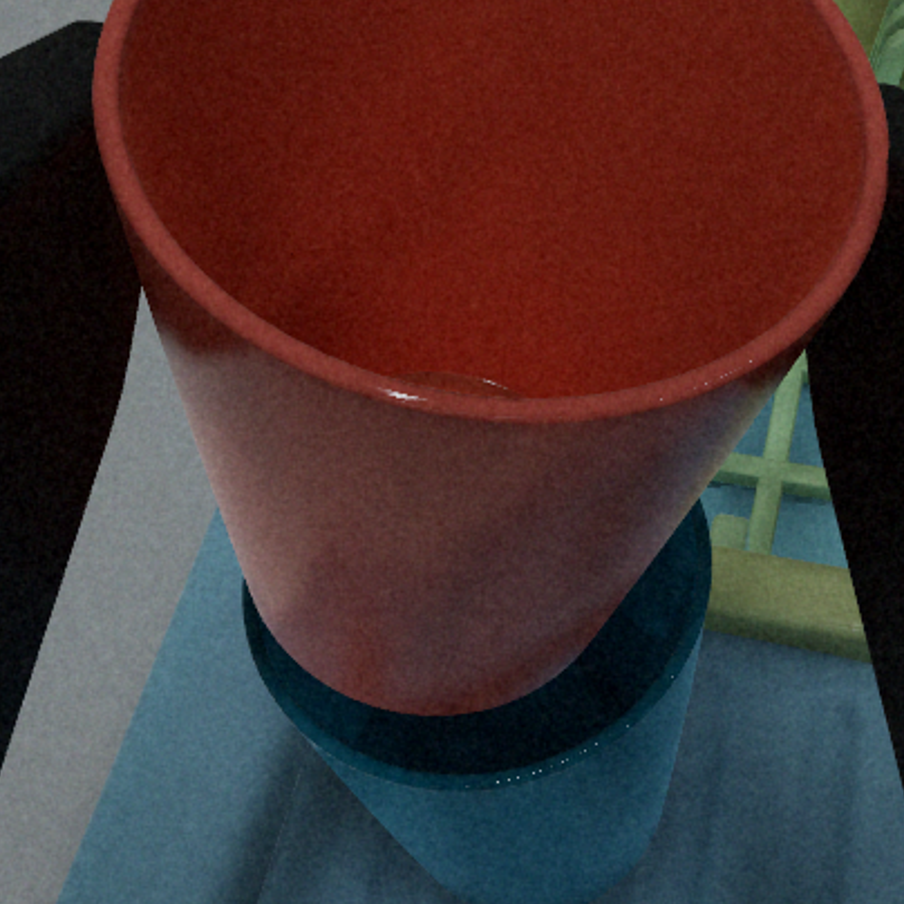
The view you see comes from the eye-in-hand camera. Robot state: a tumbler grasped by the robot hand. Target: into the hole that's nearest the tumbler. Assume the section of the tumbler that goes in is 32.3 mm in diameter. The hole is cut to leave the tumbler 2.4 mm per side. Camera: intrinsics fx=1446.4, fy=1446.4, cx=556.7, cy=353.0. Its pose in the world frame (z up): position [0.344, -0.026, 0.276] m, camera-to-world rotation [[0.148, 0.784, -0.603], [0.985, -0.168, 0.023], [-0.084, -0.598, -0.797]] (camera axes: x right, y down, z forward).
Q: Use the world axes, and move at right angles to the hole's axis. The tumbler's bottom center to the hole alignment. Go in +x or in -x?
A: -x
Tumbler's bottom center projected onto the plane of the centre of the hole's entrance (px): x=447, y=579
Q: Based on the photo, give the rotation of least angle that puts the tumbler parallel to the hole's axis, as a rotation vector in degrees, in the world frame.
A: [12, -5, 0]
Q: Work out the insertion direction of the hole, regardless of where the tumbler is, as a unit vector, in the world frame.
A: [0.00, 0.00, -1.00]
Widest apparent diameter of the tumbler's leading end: 380 px
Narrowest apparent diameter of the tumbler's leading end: 342 px
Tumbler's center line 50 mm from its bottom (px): x=499, y=117
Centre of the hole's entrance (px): x=474, y=557
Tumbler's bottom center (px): x=434, y=536
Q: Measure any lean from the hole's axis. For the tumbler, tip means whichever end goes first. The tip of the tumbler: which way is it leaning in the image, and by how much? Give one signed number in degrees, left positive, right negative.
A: 11°
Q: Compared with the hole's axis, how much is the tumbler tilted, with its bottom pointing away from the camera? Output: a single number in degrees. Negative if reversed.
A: 7
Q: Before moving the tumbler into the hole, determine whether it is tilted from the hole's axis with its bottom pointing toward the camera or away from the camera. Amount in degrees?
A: Away, 7 degrees
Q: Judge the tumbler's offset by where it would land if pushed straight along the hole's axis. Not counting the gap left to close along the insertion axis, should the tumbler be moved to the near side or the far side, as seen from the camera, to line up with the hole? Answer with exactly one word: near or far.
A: far
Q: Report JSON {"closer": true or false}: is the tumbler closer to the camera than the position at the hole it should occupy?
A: {"closer": true}
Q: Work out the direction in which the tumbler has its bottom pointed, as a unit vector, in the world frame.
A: [-0.09, -0.21, -0.97]
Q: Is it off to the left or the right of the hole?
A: left
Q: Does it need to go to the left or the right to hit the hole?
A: right
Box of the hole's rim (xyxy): [257, 378, 696, 773]
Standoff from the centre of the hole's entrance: 7.5 mm
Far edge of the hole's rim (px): x=424, y=387
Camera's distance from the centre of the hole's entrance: 12.7 cm
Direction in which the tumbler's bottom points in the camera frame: [-0.14, 0.55, 0.82]
